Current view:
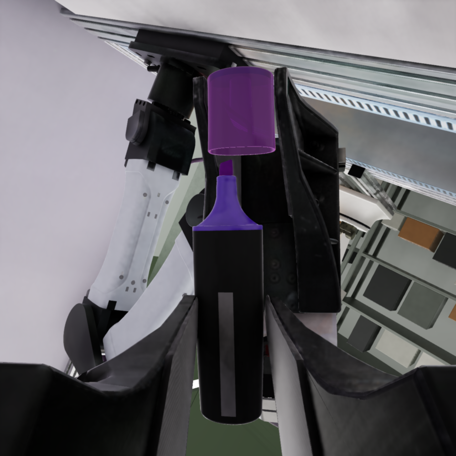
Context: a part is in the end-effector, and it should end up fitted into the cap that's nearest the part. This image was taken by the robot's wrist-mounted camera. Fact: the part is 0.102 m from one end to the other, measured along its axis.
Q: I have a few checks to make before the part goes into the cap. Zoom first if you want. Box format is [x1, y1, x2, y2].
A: [120, 80, 300, 260]
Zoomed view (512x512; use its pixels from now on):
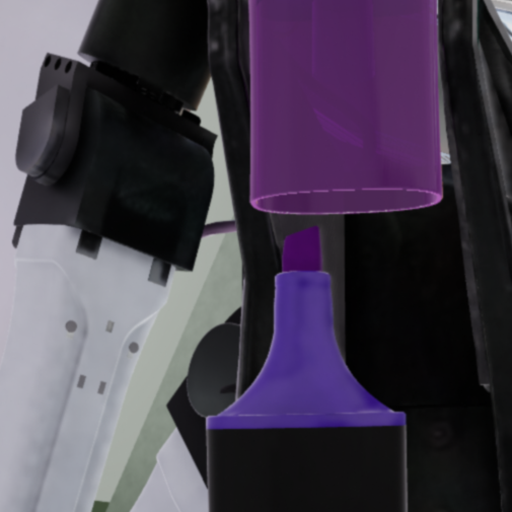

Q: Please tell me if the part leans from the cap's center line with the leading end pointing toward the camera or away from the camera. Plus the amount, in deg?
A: 0°

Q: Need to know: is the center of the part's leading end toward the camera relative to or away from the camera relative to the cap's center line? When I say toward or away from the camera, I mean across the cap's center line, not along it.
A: toward

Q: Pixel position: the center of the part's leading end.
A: (302, 226)

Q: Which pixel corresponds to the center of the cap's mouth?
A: (346, 202)

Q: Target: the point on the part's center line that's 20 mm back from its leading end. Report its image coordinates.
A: (305, 371)

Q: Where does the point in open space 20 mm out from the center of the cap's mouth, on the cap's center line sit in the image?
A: (348, 344)

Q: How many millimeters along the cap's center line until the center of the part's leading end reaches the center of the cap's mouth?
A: 3.8 mm

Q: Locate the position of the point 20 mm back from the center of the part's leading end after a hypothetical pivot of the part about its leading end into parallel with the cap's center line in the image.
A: (305, 371)

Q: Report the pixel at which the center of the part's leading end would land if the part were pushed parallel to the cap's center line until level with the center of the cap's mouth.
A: (301, 198)

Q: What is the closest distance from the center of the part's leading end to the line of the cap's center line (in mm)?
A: 6.8
